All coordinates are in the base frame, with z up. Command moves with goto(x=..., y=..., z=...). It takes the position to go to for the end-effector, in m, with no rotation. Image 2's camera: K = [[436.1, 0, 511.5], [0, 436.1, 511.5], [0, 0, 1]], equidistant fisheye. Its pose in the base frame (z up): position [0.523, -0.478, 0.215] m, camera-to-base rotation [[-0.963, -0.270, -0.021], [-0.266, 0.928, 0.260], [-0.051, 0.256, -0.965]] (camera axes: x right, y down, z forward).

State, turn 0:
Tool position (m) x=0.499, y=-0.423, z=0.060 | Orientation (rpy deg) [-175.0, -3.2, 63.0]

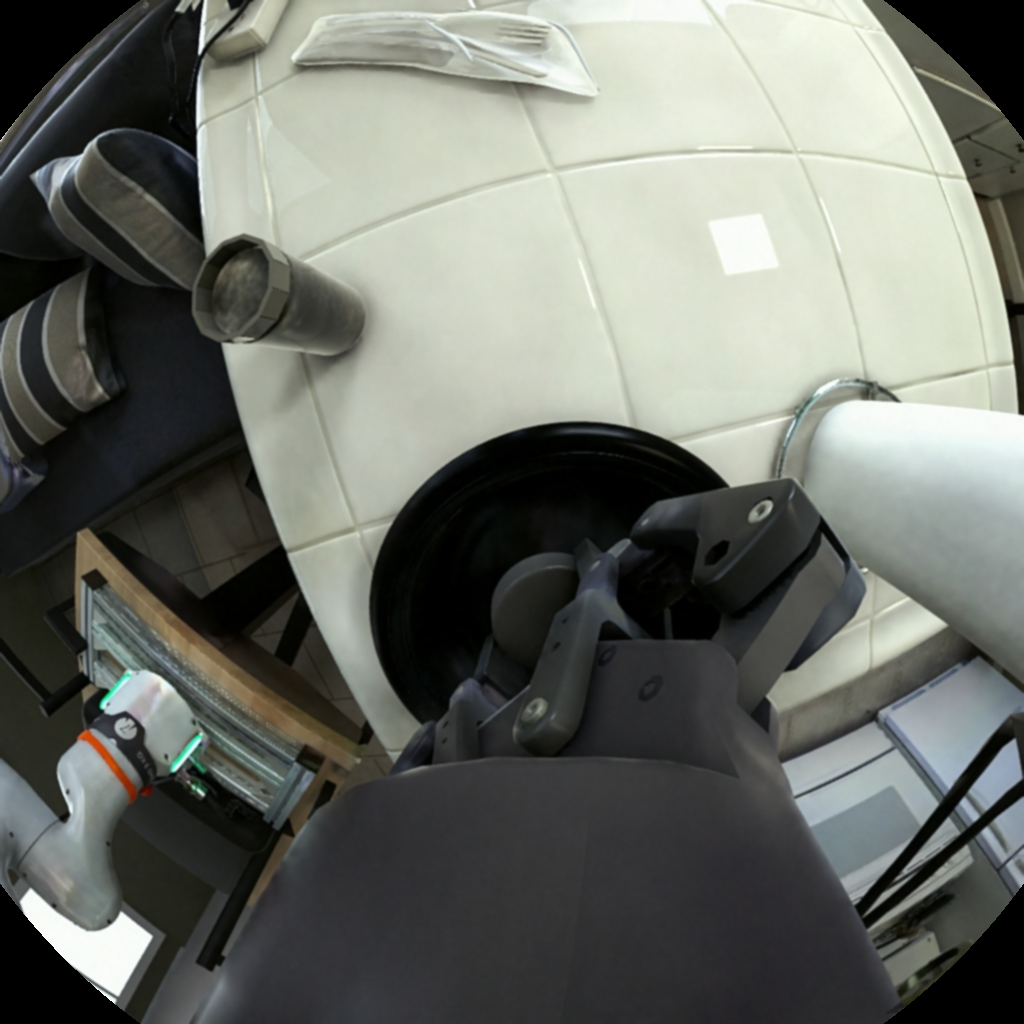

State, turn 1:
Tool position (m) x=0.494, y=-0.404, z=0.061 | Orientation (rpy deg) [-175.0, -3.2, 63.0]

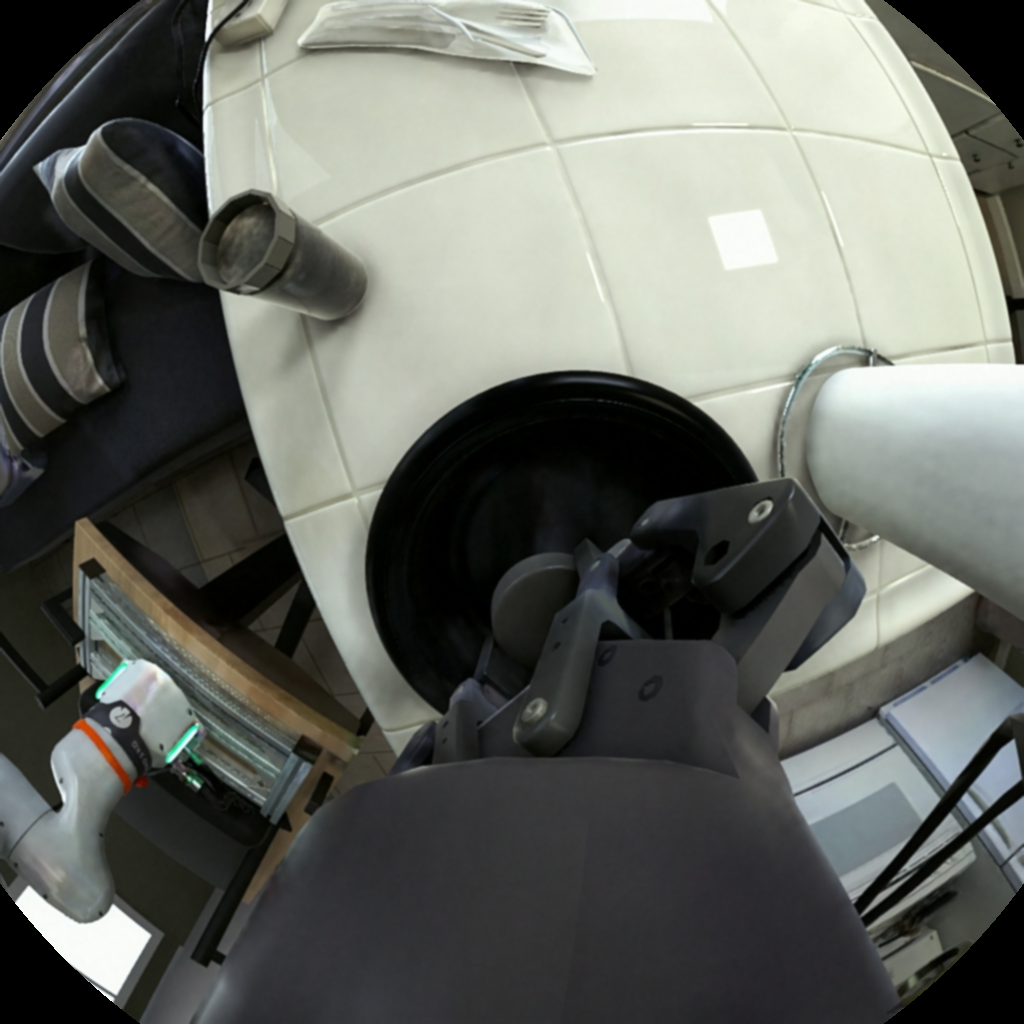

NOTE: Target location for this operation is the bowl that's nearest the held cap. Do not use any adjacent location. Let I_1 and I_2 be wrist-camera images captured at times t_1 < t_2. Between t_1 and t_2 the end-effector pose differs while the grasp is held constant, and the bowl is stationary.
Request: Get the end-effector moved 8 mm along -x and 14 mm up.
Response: goto(x=0.486, y=-0.404, z=0.075)
